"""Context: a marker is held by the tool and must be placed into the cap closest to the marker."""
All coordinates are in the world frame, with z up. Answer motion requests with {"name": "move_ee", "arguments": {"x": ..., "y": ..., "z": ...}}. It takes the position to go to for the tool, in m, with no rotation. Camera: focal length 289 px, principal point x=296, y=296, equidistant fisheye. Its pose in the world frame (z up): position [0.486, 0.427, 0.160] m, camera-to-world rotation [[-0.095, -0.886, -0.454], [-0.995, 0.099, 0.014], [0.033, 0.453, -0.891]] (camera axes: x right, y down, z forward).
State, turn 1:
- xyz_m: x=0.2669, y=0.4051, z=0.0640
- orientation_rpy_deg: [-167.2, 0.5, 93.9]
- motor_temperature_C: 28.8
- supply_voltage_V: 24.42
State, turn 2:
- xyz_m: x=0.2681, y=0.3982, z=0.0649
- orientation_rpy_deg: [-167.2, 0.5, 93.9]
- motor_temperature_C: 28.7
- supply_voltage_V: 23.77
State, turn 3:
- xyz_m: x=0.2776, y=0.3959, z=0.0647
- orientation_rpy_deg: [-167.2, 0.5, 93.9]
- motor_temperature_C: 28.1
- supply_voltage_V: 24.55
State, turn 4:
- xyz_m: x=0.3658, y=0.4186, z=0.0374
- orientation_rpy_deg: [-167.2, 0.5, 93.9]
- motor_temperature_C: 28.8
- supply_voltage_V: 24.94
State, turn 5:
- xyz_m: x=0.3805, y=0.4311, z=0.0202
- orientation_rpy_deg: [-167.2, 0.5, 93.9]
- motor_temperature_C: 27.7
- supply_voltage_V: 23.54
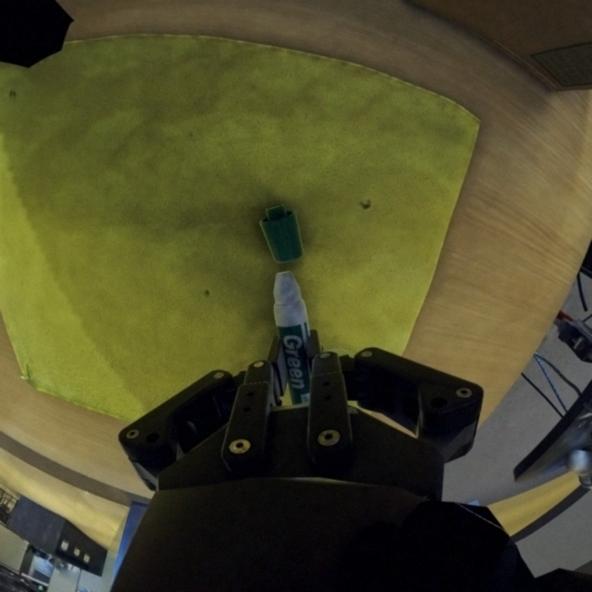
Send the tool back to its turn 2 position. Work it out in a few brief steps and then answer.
Now at x=0.3805, y=0.4311, z=0.0202
Move by x=-0.1124, y=-0.0329, z=0.0447
x: 0.3805 - 0.1124 = 0.2681
y: 0.4311 - 0.0329 = 0.3982
z: 0.0202 + 0.0447 = 0.0649
Final answer: {"name": "move_ee", "arguments": {"x": 0.2681, "y": 0.3982, "z": 0.0649}}
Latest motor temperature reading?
27.7 C
